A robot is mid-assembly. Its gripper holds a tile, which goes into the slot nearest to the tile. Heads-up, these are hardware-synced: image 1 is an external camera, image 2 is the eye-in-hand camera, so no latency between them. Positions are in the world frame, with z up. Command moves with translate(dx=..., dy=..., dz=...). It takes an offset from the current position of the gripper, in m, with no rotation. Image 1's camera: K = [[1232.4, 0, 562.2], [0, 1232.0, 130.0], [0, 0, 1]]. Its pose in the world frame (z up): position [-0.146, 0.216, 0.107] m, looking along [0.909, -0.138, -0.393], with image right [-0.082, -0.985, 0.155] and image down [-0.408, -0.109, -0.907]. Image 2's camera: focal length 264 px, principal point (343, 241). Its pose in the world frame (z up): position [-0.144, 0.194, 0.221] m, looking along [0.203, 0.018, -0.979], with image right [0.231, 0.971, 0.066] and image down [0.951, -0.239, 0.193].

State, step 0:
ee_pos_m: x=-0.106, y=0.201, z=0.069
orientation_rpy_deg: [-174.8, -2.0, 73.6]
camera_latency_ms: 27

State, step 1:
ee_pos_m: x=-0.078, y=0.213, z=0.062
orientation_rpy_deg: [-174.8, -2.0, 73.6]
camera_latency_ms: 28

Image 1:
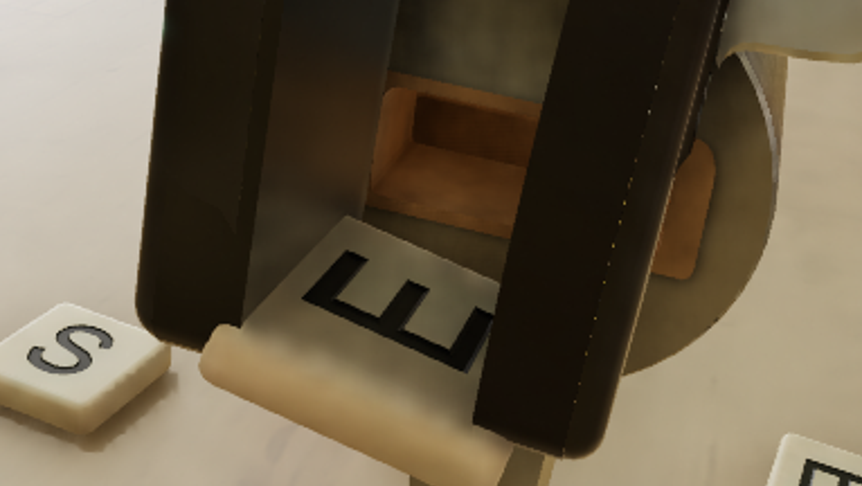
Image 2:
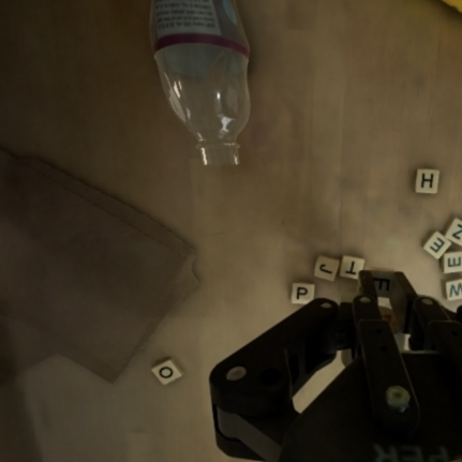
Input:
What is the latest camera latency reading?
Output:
28 ms
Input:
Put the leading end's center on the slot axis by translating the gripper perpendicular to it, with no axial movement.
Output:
translate(dx=-0.001, dy=-0.002, dz=0.003)
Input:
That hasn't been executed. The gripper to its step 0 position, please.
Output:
translate(dx=-0.028, dy=-0.012, dz=0.007)
